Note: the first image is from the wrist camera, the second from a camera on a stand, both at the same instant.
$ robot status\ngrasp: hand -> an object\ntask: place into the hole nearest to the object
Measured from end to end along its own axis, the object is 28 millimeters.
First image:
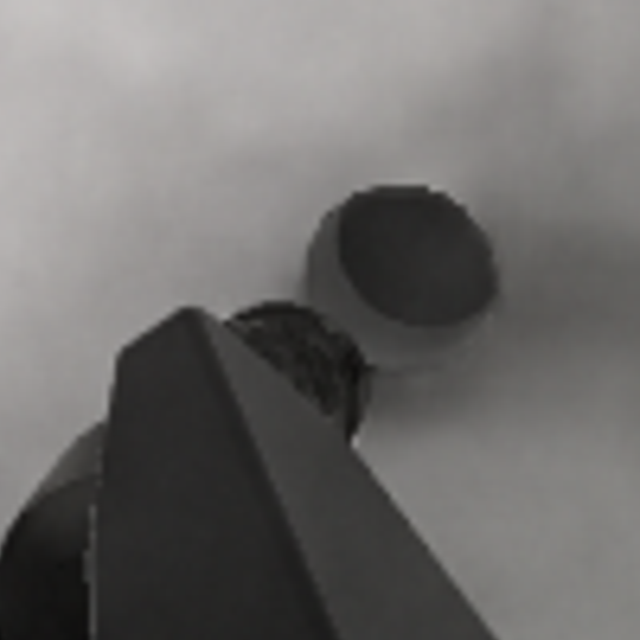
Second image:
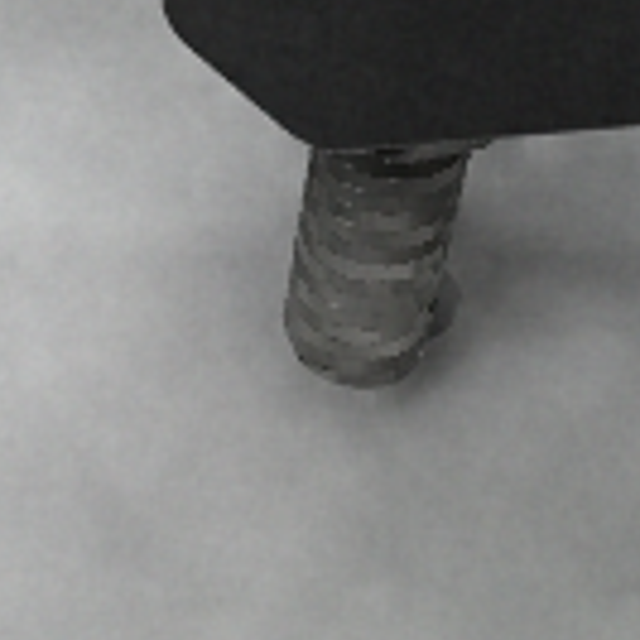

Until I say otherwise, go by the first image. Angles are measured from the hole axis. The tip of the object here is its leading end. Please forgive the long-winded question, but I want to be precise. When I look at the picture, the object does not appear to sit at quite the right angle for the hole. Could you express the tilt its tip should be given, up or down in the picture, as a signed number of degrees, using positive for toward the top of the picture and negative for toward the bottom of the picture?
-7°
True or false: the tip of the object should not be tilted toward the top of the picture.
True
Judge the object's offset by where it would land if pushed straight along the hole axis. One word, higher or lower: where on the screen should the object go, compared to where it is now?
higher
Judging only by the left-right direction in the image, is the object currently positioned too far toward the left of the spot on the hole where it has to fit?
Yes
